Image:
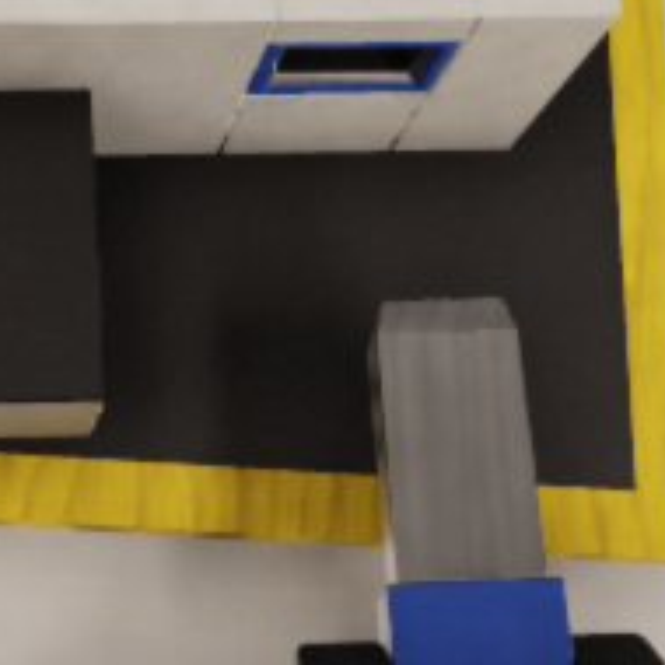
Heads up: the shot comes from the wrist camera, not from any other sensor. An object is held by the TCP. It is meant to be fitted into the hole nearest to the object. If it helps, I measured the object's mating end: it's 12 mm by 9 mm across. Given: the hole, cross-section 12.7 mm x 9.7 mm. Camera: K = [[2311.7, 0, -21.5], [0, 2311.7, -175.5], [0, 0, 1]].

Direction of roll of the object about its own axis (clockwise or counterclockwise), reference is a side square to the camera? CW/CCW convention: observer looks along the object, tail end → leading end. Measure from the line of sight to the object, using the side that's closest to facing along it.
Clockwise
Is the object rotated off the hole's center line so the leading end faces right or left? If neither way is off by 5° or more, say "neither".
neither
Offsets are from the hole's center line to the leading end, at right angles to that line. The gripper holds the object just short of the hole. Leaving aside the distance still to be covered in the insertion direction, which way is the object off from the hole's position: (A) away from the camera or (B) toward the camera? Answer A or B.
A
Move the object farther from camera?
No
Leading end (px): (436, 308)
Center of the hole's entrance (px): (351, 69)
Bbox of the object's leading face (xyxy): [369, 294, 507, 321]
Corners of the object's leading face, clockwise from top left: (375, 300), (507, 294), (496, 316), (369, 321)
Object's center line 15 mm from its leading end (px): (456, 487)
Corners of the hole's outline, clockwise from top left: (285, 50), (439, 48), (413, 87), (267, 89)
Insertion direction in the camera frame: [-0.03, -0.90, 0.43]
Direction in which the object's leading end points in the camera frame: [-0.02, -0.91, 0.42]
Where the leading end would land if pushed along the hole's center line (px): (409, 72)
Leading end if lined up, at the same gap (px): (375, 306)
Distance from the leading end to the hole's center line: 5.6 mm
